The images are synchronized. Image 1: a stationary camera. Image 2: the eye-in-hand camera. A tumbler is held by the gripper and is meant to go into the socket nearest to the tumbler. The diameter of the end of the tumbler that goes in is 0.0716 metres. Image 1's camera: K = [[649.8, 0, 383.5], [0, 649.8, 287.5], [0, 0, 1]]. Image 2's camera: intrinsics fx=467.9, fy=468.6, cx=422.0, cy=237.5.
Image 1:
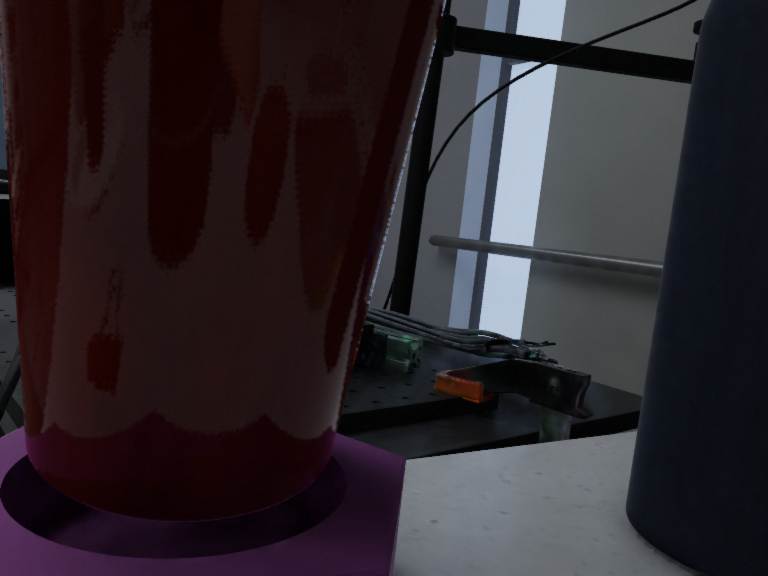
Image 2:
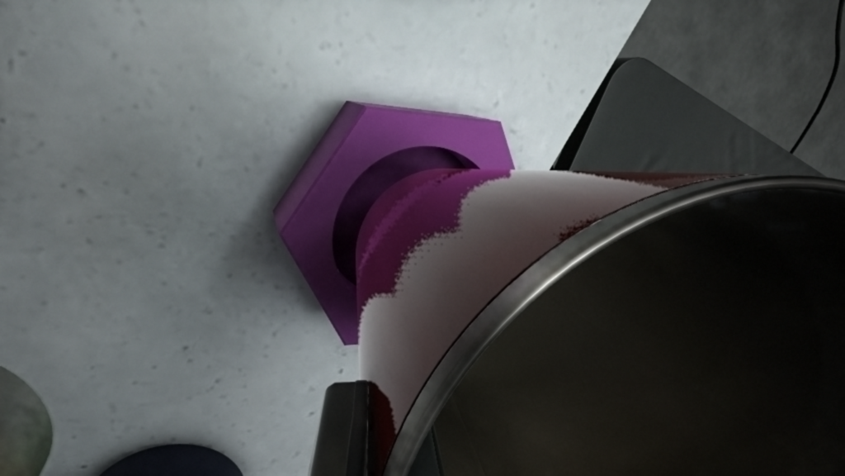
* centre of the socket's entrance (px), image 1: (186, 471)
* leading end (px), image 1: (189, 431)
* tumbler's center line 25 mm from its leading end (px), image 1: (199, 335)
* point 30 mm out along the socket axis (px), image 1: (196, 344)
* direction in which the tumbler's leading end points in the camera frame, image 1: [-0.18, 0.94, 0.28]
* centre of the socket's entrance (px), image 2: (421, 236)
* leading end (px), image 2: (440, 253)
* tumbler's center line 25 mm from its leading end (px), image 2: (457, 270)
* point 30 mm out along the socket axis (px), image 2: (450, 262)
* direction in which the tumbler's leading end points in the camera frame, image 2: [-0.21, -0.21, 0.95]
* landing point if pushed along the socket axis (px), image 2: (434, 247)
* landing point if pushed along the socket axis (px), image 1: (187, 458)
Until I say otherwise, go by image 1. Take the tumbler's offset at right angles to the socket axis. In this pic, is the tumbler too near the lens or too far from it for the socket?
Too far
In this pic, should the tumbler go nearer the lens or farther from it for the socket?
Nearer
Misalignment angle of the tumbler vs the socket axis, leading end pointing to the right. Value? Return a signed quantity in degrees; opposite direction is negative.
-1
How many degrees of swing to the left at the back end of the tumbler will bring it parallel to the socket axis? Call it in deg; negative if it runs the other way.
1
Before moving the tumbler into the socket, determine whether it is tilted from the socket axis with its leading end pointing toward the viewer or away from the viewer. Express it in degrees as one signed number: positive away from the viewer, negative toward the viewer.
11
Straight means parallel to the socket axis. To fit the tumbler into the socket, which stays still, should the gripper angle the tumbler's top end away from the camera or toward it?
Angle the top end 11 degrees away from the camera.
